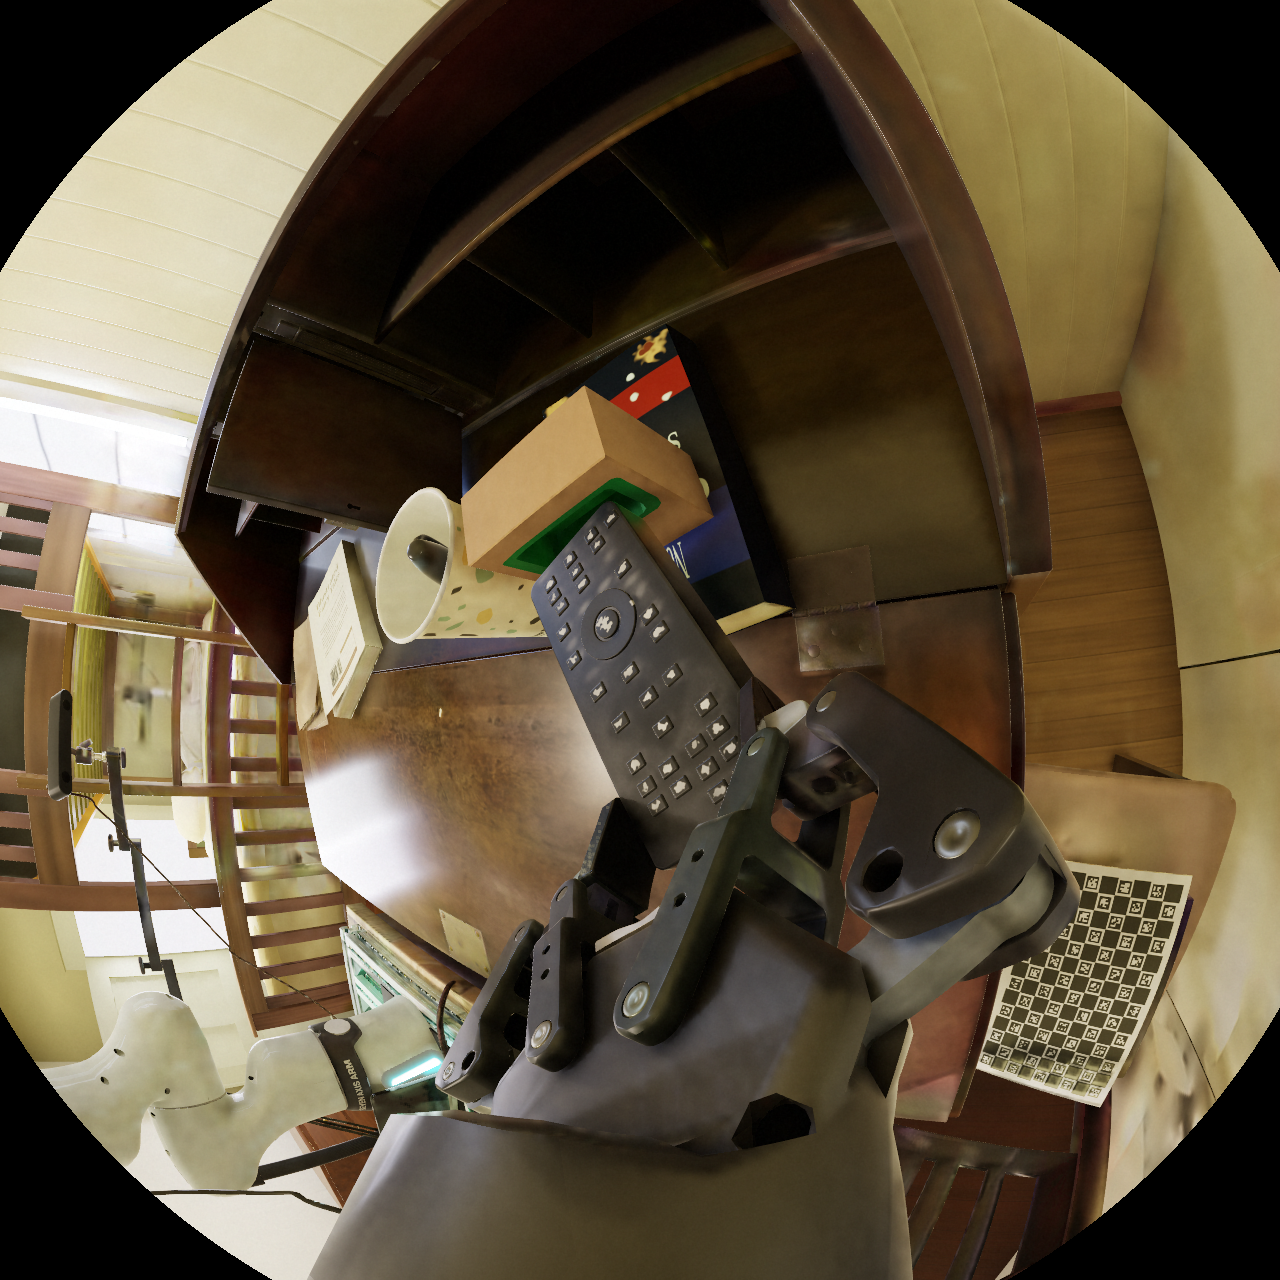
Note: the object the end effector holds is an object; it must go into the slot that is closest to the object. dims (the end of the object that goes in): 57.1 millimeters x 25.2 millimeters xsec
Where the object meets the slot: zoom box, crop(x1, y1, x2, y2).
crop(320, 450, 860, 990)
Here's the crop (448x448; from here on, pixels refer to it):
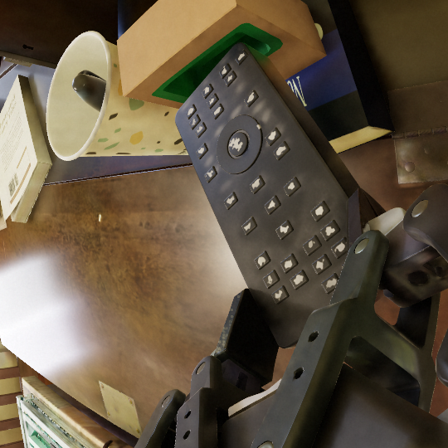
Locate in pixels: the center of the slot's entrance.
x=215, y=69
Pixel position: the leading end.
x=219, y=85
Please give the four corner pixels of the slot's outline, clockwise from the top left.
x=160, y=90, x=239, y=30, x=274, y=48, x=197, y=99
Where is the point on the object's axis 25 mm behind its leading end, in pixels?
x=237, y=116
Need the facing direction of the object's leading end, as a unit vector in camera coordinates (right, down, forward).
[-0.42, -0.73, 0.55]
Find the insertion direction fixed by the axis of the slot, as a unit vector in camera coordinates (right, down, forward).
[-0.25, -0.92, 0.30]
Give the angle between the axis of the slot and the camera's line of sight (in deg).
59°
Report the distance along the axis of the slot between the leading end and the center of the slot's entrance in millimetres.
10 mm
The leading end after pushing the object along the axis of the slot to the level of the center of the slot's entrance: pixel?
x=215, y=69
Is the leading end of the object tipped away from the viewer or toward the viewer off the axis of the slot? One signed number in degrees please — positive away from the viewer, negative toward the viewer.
17
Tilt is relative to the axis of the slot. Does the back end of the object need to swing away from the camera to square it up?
Yes
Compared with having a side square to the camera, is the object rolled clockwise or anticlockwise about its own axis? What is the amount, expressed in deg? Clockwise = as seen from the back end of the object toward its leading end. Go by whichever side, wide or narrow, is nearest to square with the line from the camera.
anticlockwise, 26°
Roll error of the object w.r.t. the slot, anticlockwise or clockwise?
clockwise
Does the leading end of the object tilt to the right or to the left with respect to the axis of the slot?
left
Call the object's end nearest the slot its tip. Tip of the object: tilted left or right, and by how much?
Left by 11°
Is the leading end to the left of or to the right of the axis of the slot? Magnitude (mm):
0 mm
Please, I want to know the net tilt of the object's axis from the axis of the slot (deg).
20°
